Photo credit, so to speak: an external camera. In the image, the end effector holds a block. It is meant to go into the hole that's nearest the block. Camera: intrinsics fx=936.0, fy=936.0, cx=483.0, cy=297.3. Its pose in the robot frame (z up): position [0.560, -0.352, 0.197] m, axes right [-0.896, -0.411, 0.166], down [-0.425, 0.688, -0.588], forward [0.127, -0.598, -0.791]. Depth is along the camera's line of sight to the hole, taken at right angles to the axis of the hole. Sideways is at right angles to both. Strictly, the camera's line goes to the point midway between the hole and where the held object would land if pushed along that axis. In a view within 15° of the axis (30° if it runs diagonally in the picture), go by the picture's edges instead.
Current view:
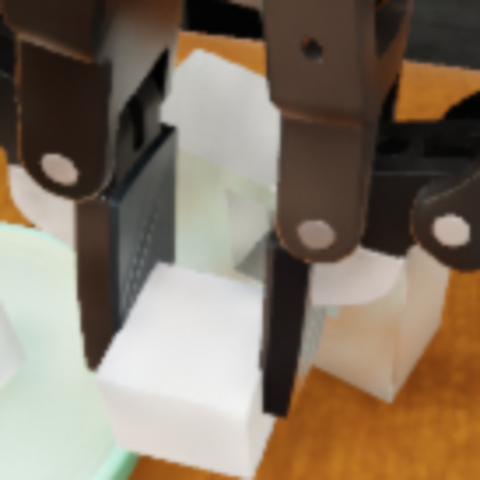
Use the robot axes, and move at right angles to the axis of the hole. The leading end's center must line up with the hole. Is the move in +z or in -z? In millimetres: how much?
-z, 6.8 mm
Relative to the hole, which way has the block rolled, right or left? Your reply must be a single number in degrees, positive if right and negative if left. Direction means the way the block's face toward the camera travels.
0
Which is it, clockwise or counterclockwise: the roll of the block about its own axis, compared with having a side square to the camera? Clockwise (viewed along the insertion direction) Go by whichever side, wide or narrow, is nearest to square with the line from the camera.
counterclockwise
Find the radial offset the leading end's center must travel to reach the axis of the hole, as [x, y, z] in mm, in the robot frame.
[2.0, 0.0, -6.8]
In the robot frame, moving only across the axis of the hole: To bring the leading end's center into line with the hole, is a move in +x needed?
yes
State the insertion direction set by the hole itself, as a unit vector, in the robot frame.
[0.00, -1.00, 0.00]
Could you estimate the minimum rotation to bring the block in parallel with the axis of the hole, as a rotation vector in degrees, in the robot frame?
[0, 0, -14]
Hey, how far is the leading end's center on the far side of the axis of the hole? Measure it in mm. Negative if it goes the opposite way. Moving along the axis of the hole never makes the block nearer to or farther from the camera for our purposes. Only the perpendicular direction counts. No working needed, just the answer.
-7.1
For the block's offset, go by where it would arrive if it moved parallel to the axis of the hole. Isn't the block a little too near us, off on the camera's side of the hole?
Yes
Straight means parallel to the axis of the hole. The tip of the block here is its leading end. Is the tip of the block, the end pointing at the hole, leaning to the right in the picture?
No
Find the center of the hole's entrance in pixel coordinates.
(284, 256)
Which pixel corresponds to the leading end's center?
(228, 317)
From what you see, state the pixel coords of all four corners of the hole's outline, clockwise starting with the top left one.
(225, 188), (341, 241), (338, 319), (233, 270)
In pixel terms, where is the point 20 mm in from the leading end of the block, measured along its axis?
(187, 410)
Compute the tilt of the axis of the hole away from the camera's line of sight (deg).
58°
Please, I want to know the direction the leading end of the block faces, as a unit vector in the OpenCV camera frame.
[0.18, -0.77, 0.61]
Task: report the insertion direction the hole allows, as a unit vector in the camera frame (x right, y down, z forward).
[0.41, -0.69, 0.60]
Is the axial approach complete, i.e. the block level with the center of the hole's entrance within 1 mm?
no
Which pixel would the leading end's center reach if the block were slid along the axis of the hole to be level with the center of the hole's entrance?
(292, 239)
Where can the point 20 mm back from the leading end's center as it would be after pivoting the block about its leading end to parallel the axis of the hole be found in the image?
(160, 400)
